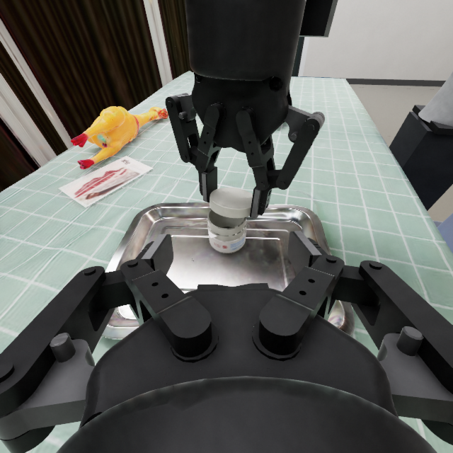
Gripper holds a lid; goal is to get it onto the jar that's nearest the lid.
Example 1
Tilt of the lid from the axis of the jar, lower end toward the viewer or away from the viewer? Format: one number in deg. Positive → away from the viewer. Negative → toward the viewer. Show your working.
Lower end at (232, 206)
10 mm back along its center line: (233, 198)
If it were straight, that would be at (232, 199)
The difference has a component of 1.2 px away from the viewer
At about 0.57 px/mm, that's 1.2 / 0.57 = 2.1 mm
Its rear end leans asin(2.1 / 10) = 12° that way, so its lower end points toward the viewer
Answer: -12
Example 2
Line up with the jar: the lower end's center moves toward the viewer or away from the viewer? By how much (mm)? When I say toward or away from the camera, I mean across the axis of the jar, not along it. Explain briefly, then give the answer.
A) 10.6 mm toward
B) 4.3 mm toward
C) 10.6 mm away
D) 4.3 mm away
Lower end at (232, 206), jar at (226, 215)
Gap along the axis ≈ 10.3 mm
Pushed straight on, it lands at (232, 212)
Its miss has a component of 2.5 px away from the viewer
Scale that way ≈ 0.58 px/mm
Offset = 2.5 / 0.58 = 4.3 mm
Answer: B
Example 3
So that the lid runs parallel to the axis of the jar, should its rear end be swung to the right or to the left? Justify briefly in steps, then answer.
Lower end at (232, 206)
10 mm back along its center line: (233, 198)
If it were straight, that would be at (232, 199)
The difference has a component of 1.1 px to the right
At about 0.89 px/mm, that's 1.1 / 0.89 = 1.2 mm
Its rear end leans asin(1.2 / 10) = 7° that way, so its lower end points to the left
Answer: Left
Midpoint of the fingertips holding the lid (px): (232, 203)
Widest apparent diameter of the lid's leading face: 46 px
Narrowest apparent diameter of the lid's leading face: 22 px
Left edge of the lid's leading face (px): (209, 203)
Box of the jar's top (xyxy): [207, 202, 246, 229]
